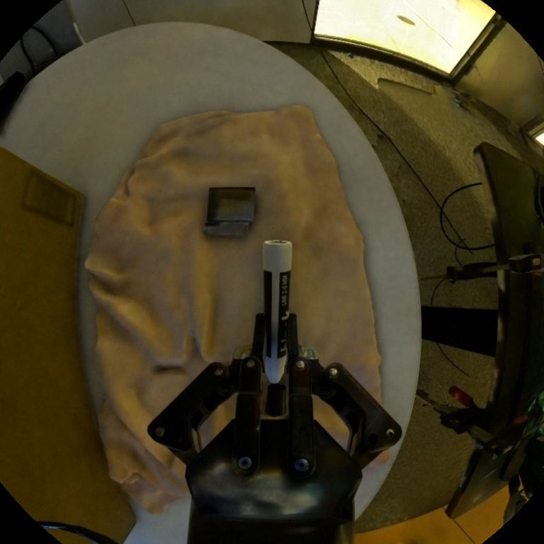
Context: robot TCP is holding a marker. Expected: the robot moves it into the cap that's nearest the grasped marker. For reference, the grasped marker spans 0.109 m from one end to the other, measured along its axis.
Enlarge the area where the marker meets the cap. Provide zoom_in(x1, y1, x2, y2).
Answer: zoom_in(220, 300, 320, 400)
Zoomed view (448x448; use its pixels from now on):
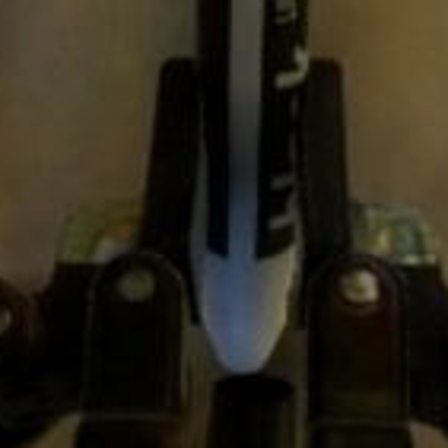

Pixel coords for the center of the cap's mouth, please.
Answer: (254, 388)

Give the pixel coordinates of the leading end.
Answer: (243, 357)

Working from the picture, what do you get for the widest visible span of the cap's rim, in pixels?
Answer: 81 px

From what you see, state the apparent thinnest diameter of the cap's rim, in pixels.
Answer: 29 px

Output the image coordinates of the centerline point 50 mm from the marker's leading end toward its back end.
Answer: (249, 119)

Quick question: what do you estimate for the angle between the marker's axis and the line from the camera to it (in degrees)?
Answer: 48°

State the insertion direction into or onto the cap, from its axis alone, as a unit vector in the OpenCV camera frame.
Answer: [-0.05, 0.99, -0.10]

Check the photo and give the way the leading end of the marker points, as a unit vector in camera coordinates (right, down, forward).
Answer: [-0.01, 0.96, 0.27]

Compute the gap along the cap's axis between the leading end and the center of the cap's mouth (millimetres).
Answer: 6 mm

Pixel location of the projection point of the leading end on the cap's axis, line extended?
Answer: (256, 358)

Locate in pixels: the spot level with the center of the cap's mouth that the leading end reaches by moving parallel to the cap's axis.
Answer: (241, 387)

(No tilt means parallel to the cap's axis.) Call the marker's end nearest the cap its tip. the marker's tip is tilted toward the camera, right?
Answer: no

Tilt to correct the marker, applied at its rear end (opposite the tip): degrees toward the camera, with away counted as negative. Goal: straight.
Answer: -22°
